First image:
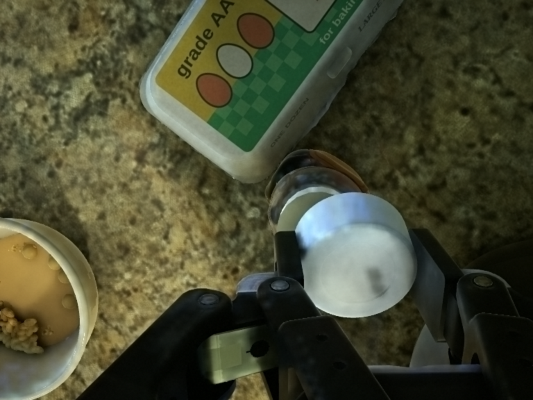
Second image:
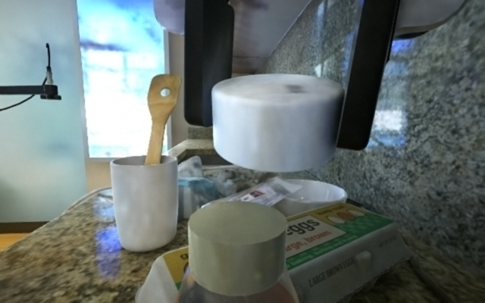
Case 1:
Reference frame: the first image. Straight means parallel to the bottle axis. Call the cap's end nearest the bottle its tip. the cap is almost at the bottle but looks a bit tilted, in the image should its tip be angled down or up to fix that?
its tip should be angled down.
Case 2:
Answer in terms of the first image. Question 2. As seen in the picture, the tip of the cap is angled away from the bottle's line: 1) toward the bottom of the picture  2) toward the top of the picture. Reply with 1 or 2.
2
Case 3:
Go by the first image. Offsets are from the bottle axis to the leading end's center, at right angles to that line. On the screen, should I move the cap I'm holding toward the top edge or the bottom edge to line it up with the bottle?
bottom
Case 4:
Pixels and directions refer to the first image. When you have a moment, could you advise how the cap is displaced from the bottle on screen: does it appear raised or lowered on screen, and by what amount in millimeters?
Raised, 4 mm
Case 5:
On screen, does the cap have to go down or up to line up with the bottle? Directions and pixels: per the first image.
Down
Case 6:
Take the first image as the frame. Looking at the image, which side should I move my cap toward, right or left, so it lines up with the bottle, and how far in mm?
Left, 12 mm
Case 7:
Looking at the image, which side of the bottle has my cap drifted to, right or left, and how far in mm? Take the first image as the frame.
Right, 12 mm
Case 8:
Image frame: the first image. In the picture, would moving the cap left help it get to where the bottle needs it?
Yes
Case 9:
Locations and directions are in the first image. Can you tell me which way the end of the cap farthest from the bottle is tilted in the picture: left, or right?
Right
